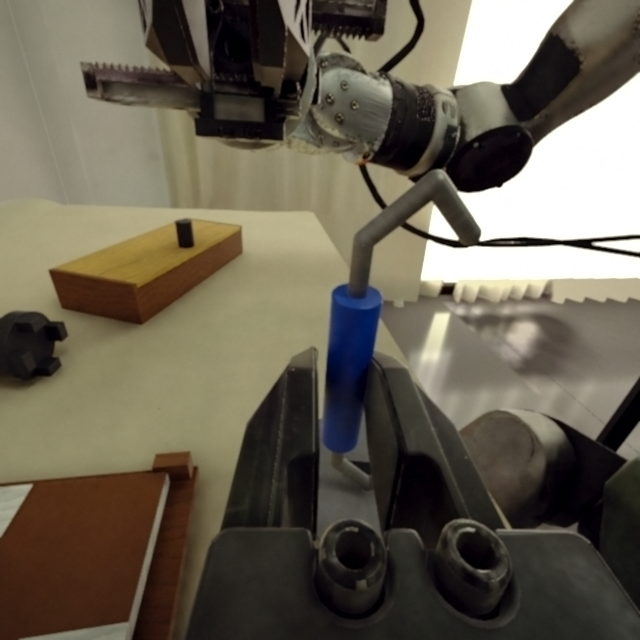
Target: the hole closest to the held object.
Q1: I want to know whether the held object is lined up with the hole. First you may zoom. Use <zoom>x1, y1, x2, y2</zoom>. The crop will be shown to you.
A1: <zoom>290, 280, 570, 560</zoom>
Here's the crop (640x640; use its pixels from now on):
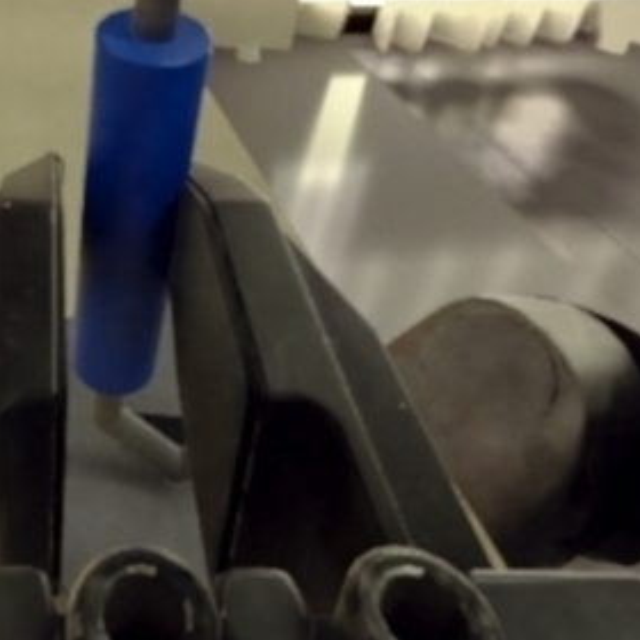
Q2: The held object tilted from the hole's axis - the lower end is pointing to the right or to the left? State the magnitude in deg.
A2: 0 degrees
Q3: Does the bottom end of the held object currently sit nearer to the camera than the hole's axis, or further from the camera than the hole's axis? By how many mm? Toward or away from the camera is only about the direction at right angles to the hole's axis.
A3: Nearer, 10.3 mm
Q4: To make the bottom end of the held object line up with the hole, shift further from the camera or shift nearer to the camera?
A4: Further
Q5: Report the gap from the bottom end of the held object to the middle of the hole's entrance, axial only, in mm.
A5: 3.2 mm
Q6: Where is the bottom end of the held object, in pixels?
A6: (175, 474)
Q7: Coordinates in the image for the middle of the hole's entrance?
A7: (186, 436)
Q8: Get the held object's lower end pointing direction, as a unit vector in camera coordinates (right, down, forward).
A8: [-0.05, 0.83, 0.56]
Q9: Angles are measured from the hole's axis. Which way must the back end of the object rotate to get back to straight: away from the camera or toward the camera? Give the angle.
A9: Away from the camera, 4°
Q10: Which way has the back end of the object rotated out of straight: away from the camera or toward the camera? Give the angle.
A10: Toward the camera, 4°
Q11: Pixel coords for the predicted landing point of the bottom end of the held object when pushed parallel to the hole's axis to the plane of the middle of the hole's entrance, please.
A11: (173, 485)
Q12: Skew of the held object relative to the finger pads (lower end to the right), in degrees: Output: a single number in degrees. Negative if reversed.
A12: 0
